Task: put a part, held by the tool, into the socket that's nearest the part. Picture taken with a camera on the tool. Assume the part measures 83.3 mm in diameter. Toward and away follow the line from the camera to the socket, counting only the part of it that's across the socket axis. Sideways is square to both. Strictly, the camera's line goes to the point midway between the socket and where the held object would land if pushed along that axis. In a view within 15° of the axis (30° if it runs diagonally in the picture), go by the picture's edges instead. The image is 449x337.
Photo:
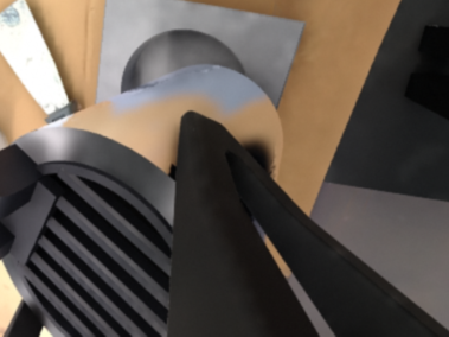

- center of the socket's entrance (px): [181, 96]
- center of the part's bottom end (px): [205, 135]
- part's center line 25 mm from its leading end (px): [191, 152]
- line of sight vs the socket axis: 19°
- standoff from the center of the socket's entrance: 1.86 cm
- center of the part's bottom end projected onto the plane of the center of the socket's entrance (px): [209, 124]
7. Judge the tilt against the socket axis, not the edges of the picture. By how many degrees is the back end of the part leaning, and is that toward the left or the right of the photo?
9°, toward the left.
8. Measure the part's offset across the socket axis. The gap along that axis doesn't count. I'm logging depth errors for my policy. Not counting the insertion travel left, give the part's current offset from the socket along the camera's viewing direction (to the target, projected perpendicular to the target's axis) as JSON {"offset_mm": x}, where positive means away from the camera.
{"offset_mm": 7.7}
